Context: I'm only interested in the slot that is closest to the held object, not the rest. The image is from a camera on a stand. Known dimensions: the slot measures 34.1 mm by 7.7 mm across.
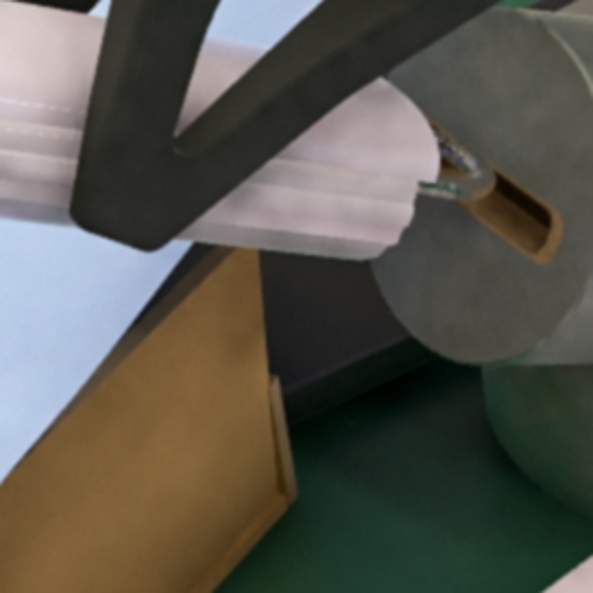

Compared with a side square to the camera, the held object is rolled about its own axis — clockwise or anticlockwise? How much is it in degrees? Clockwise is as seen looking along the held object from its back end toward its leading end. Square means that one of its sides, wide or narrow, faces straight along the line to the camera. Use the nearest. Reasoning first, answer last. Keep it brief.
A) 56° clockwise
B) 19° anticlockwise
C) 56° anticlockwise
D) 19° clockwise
Across its leading end, its midline runs from (469,169) to (477,149)
Square to the camera, that would run from (472,170) to (475,149)
So it's rolled about 19° clockwise
So: D
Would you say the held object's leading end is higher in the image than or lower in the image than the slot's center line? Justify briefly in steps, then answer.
Leading end at (473,159), slot at (477,186)
Gap along the axis ≈ 0.6 mm
Pushed straight in, it lands at (476,160)
Its miss has a component of 26.1 px toward the top of the picture
Scale that way ≈ 6.45 px/mm
Offset = 26.1 / 6.45 = 4.0 mm
So: higher
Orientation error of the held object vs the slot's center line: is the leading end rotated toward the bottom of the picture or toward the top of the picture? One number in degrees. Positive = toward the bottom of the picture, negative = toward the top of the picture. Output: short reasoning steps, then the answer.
Leading end at (473,159)
50 mm back along its center line: (221,121)
If it were straight, that would be at (224,146)
The difference has a component of 25.2 px toward the top of the picture
At about 7.04 px/mm, that's 25.2 / 7.04 = 3.6 mm
Its back end leans asin(3.6 / 50) = 4° that way, so its leading end points toward the bottom of the picture
So: 4
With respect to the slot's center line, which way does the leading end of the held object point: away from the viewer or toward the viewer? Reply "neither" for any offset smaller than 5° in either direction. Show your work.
If it were straight, the held object would be seen about 45° from end-on
It's seen about 47° from end-on
Its back end leans 47 - 45 = 2° away from the viewer, so its leading end points toward the viewer
So: neither
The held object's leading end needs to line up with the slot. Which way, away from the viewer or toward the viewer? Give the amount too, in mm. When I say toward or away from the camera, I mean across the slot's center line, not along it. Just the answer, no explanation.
toward, 0.5 mm
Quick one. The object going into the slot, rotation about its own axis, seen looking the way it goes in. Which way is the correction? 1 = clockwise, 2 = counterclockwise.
1
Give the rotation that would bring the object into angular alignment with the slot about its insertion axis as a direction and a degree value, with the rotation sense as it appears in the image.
clockwise 2 deg
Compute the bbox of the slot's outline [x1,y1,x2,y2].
[403, 115, 556, 260]
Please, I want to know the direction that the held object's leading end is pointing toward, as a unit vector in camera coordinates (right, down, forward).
[0.73, 0.07, 0.68]
